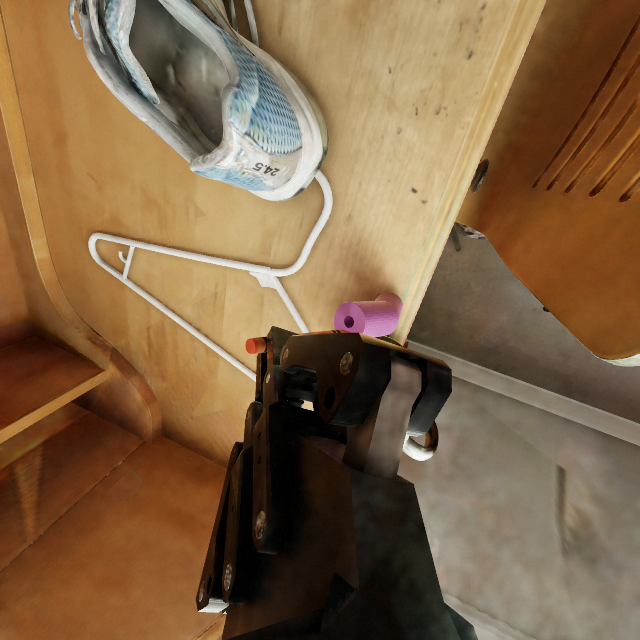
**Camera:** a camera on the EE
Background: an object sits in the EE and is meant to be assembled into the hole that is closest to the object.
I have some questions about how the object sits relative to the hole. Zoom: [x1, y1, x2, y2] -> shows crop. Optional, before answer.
[290, 290, 390, 390]
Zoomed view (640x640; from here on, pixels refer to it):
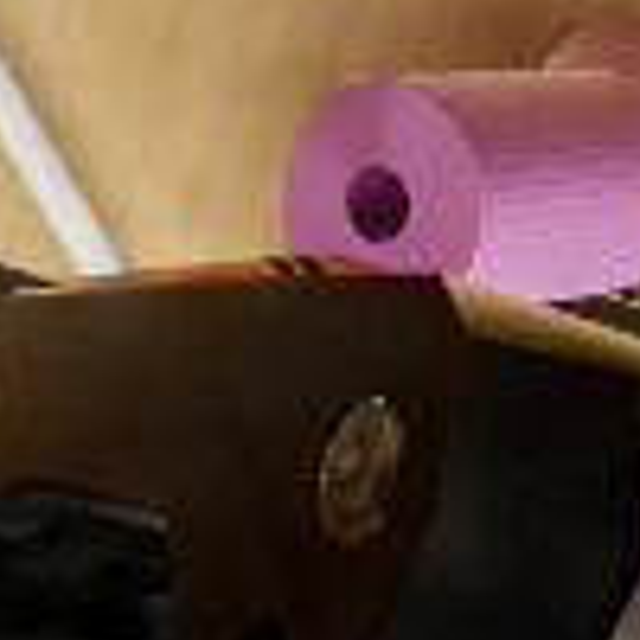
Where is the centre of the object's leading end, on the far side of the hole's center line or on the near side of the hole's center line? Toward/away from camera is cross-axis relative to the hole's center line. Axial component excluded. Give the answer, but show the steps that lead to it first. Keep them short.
Leading end at (386, 282), hole at (377, 203)
Gap along the axis ≈ 3.6 mm
Pushed straight in, it lands at (406, 280)
Its miss has a component of 18.3 px to the near side
Scale that way ≈ 7.05 px/mm
Offset = 18.3 / 7.05 = 2.6 mm
Final answer: Near side
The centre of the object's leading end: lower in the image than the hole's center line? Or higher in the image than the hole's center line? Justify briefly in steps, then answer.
Leading end at (386, 282), hole at (377, 203)
Gap along the axis ≈ 3.6 mm
Pushed straight in, it lands at (406, 280)
Its miss has a component of 79.1 px toward the bottom of the picture
Scale that way ≈ 8.78 px/mm
Offset = 79.1 / 8.78 = 9.0 mm
Final answer: Lower
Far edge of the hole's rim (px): (346, 208)
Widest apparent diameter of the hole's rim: 79 px
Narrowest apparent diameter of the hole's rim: 62 px
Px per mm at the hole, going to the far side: 7.0
